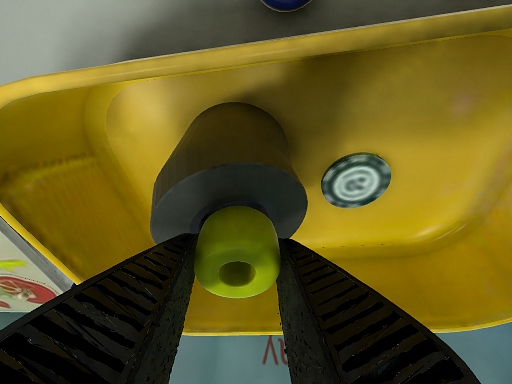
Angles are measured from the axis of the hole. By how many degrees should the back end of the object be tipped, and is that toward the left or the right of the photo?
10.6°, toward the right.
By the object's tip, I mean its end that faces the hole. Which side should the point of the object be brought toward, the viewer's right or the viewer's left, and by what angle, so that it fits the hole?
The viewer's left, 10.6°
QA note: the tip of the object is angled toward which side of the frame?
Right
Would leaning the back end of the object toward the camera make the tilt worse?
Yes
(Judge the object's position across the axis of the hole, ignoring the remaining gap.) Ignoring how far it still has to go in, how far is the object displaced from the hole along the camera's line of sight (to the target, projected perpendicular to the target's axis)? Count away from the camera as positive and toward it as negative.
-6.6 mm
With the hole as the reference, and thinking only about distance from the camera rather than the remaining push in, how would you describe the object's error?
Closer to the camera than the target
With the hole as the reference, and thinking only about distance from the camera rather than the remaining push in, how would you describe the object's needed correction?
Further from the camera
